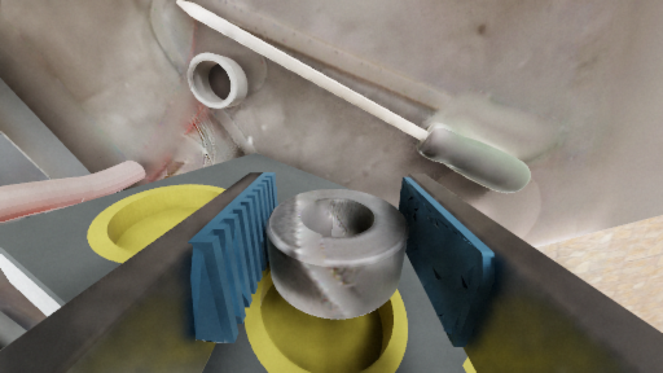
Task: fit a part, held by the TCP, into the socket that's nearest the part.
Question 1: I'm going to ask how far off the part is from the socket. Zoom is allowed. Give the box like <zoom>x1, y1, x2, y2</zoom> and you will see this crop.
<zoom>210, 153, 430, 373</zoom>
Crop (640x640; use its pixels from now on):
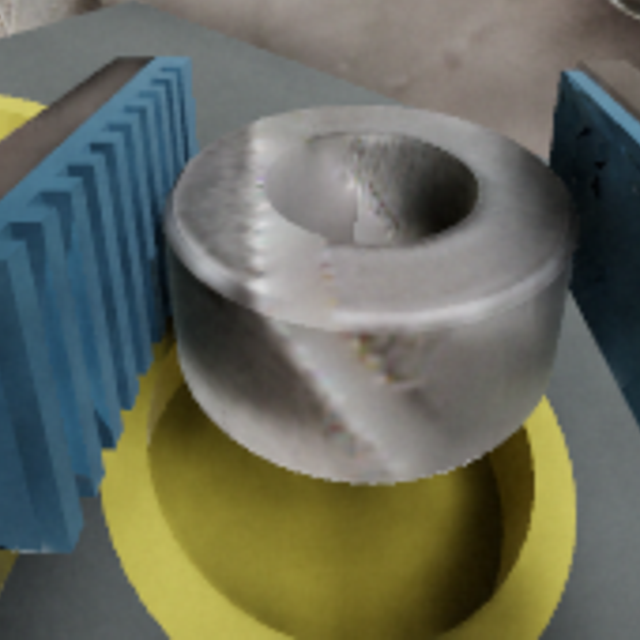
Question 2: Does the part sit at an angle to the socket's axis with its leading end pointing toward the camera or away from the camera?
Toward
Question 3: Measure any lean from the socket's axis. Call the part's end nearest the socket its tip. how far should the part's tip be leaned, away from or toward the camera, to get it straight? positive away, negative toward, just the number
+2°
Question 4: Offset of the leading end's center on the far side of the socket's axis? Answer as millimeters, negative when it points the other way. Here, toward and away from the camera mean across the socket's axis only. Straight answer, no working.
6.7
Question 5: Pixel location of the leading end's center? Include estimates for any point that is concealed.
(365, 312)
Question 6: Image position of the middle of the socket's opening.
(347, 409)
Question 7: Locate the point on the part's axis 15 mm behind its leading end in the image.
(369, 203)
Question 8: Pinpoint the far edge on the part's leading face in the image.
(398, 215)
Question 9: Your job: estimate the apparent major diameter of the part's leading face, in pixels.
376 px
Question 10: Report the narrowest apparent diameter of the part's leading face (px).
275 px
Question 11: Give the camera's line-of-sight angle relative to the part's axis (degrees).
49°
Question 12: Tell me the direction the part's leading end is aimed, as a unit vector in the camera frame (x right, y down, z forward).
[-0.02, 0.93, 0.38]
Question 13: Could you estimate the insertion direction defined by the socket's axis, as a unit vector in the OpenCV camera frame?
[-0.22, 0.87, 0.44]
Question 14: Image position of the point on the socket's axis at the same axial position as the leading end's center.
(363, 360)
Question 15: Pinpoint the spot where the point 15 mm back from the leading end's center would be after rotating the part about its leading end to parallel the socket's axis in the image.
(397, 212)
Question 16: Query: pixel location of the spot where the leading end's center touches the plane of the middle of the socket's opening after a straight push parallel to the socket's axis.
(350, 360)
